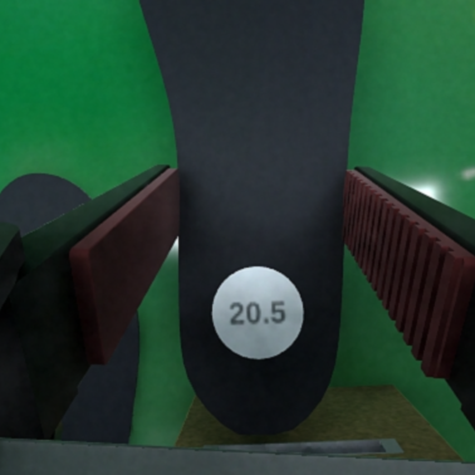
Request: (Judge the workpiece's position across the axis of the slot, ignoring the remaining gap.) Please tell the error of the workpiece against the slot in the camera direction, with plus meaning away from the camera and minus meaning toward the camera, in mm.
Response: +4 mm
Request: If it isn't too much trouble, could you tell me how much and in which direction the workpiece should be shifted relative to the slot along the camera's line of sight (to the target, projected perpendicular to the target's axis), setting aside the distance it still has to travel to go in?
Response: 4 mm toward the camera
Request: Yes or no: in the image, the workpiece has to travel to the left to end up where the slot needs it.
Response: No
